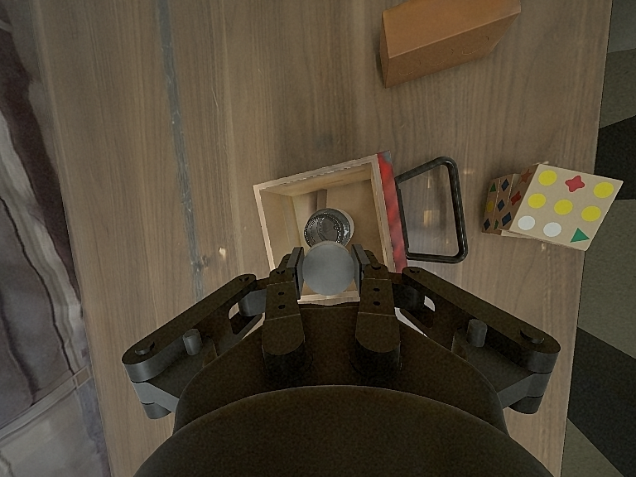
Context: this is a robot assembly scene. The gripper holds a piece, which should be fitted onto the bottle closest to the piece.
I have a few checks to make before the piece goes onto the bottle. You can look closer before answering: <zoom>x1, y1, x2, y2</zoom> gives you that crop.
<zoom>280, 210, 410, 340</zoom>
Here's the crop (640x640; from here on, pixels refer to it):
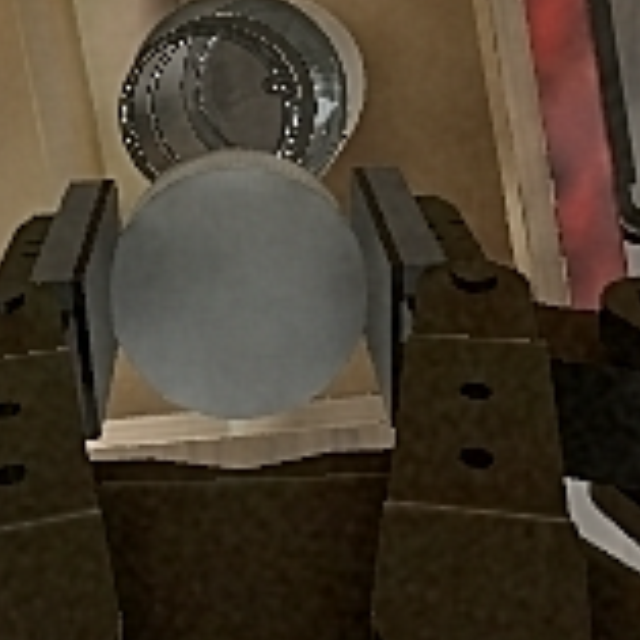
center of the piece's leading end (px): (236, 263)
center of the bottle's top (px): (203, 116)
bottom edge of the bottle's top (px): (203, 206)
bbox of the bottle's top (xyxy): [115, 25, 293, 206]
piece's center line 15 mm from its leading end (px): (237, 289)
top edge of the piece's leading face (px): (237, 147)
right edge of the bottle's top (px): (294, 118)
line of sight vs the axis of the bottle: 14.1 deg

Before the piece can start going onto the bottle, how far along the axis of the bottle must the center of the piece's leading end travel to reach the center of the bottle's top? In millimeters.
Unclear when looking along the axis: roughly 22 to 42 mm. A side view would help.
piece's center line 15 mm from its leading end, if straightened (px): (216, 288)
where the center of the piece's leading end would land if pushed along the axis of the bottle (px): (263, 230)

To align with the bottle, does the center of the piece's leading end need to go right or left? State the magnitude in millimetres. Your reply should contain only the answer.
left, 11.2 mm

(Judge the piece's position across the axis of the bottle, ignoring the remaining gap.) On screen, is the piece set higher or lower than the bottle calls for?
lower

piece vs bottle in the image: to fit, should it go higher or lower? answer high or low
high
